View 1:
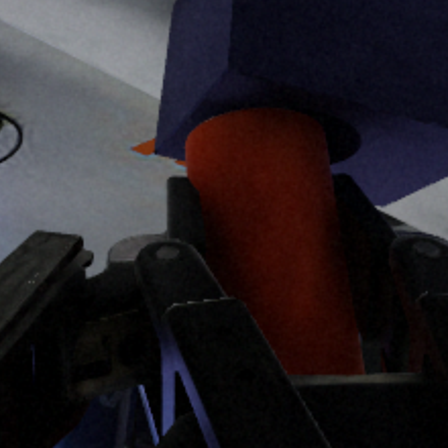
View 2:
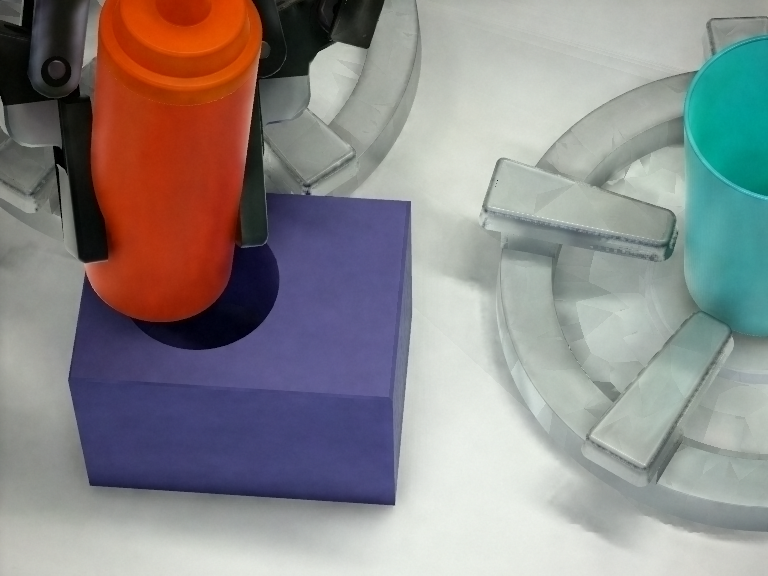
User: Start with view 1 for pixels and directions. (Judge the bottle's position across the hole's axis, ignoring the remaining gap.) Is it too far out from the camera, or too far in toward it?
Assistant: Too far in toward the camera, 6 mm.

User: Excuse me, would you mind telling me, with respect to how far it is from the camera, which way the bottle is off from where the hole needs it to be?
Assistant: Too near the camera

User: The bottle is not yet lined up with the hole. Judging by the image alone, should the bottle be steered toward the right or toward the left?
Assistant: Toward the right

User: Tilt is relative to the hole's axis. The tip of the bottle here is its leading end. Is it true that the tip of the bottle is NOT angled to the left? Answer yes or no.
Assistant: no

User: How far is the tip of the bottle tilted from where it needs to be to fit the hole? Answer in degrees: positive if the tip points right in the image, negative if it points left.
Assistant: -8.3°
